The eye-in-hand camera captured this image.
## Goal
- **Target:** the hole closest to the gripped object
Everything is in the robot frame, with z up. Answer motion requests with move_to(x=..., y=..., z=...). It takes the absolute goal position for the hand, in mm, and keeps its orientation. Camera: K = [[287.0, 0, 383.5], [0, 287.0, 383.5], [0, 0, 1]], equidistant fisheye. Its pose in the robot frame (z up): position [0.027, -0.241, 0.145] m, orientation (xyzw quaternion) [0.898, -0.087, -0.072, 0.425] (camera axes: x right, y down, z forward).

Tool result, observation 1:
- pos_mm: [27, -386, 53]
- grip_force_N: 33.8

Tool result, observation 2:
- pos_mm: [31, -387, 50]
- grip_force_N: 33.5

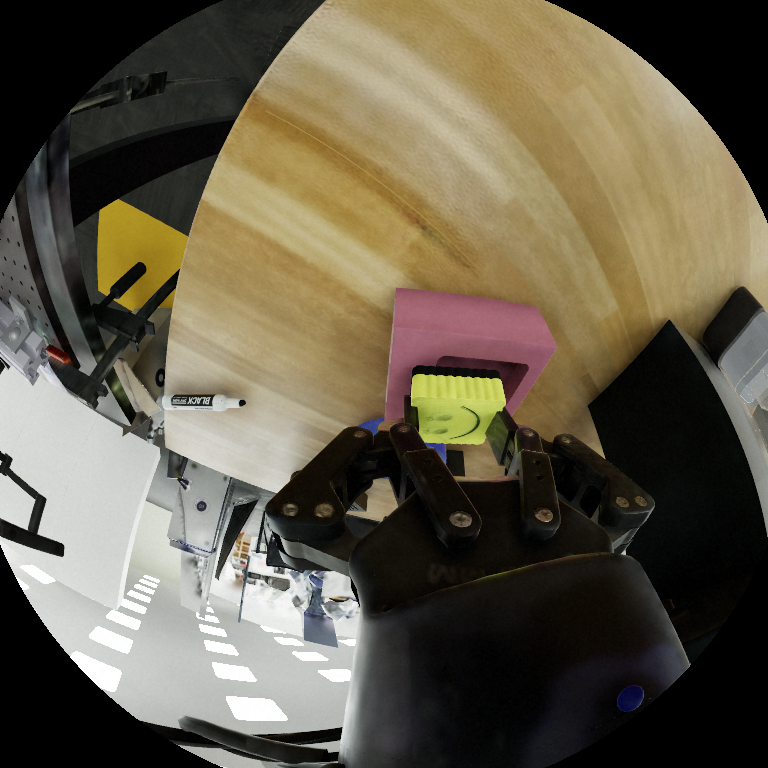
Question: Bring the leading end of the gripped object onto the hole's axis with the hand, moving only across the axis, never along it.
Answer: move_to(x=46, y=-388, z=50)
